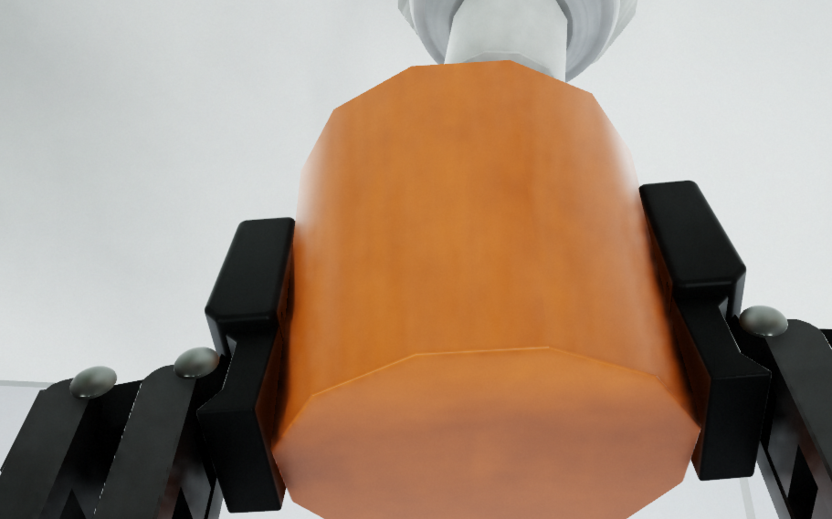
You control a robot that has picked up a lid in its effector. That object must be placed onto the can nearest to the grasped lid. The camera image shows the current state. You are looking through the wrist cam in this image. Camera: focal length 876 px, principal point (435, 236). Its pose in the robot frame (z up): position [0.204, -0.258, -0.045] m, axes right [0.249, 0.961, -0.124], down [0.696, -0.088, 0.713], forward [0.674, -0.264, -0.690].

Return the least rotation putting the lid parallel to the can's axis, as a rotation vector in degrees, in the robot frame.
[8, -4, 0]
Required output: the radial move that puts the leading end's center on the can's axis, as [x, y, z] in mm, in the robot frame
[0.1, 3.4, 0.0]
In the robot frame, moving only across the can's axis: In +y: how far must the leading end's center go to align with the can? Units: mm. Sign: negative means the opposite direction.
3
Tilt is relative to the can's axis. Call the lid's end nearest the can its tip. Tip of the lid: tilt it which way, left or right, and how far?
8.8° to the right
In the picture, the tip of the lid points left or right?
left
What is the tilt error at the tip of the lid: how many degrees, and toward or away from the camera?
1.7° toward the camera
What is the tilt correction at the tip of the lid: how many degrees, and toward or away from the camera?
1.7° away from the camera
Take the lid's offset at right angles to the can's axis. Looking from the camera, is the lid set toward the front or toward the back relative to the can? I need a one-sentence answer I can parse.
It is set toward the back.
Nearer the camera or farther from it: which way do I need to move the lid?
Nearer the camera.
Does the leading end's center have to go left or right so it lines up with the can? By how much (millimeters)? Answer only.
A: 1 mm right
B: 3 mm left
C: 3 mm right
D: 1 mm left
C
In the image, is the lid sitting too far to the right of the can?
No
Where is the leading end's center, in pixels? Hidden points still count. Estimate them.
(466, 190)
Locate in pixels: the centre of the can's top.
(501, 104)
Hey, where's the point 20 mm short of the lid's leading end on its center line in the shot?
(474, 311)
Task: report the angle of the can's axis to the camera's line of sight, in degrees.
37.3
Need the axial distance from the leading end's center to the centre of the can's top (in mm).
18
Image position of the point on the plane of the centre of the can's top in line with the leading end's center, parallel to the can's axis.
(478, 106)
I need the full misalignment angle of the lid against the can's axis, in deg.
9.0
